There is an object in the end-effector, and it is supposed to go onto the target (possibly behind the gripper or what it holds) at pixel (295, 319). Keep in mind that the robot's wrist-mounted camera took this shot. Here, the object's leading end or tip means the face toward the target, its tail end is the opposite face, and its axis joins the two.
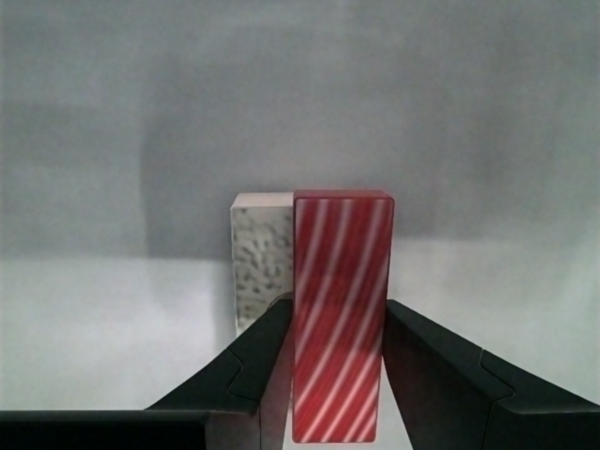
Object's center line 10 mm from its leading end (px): [338, 331]
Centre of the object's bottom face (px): [334, 312]
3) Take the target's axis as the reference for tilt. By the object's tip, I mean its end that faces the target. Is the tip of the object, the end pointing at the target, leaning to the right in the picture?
Yes
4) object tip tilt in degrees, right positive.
3.1
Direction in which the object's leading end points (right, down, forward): [-0.02, -0.27, 0.96]
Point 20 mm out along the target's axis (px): [300, 360]
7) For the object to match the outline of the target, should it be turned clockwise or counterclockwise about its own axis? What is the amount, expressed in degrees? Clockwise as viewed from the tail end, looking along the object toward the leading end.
Counterclockwise, 0.2°
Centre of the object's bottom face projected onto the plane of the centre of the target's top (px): [333, 310]
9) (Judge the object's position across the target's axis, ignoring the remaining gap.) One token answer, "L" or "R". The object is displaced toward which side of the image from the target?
R
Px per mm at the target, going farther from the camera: 3.0
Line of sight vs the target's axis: 29.6°
